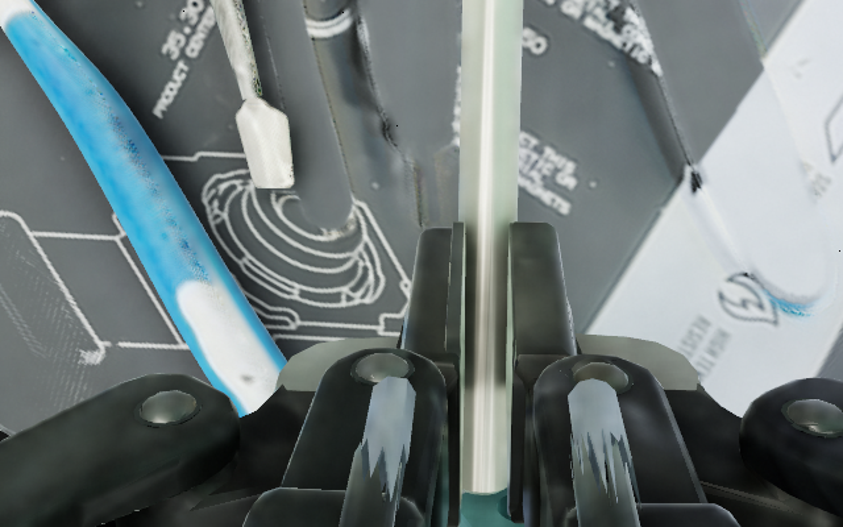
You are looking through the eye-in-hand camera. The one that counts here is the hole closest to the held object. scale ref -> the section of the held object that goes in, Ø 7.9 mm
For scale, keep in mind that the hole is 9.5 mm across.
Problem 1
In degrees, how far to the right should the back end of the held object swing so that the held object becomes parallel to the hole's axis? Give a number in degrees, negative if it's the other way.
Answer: 0
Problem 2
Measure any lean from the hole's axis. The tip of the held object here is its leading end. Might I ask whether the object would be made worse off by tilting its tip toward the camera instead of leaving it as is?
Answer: Yes
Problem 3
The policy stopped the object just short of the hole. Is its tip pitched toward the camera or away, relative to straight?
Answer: Its tip is pitched toward the camera.
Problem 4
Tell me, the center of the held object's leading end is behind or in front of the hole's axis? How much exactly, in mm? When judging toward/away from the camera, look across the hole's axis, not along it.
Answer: In front, 1.9 mm
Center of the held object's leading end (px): (481, 486)
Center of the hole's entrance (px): (529, 507)
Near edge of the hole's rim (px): (530, 524)
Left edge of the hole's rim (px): (496, 506)
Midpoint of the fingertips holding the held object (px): (485, 291)
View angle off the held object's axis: 68°
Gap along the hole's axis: 4.0 mm
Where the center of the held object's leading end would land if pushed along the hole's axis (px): (480, 511)
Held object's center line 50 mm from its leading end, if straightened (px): (489, 130)
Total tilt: 6°
